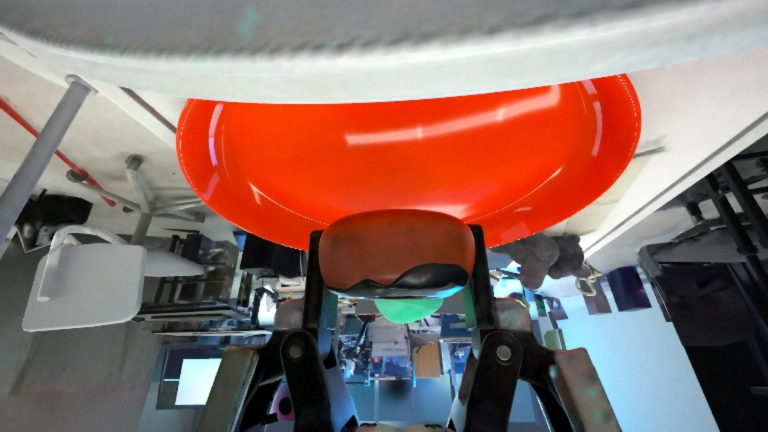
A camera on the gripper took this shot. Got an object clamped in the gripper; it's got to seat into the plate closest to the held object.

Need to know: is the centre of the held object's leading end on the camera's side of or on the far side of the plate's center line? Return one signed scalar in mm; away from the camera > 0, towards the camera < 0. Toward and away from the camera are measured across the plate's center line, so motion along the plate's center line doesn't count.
-15.3
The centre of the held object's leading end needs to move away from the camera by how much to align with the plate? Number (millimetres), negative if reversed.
+15.3
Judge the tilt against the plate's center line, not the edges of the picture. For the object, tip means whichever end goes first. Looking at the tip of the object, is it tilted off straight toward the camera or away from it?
Toward
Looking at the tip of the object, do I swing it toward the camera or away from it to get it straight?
Away
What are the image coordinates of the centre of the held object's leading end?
[395, 227]
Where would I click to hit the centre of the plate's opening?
[400, 203]
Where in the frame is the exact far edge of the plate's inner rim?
[401, 258]
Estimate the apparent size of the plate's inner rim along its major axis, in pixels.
446
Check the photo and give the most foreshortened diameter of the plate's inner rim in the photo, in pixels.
249
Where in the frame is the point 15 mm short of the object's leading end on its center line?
[396, 263]
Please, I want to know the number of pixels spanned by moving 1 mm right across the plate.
2.1
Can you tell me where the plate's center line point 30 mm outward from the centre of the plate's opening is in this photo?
[402, 264]
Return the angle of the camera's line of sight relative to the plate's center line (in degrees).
62
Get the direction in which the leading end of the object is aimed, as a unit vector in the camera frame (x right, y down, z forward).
[-0.01, -0.96, 0.28]
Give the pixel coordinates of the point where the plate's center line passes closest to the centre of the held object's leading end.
[401, 240]
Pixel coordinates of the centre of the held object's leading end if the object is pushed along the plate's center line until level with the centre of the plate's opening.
[394, 187]
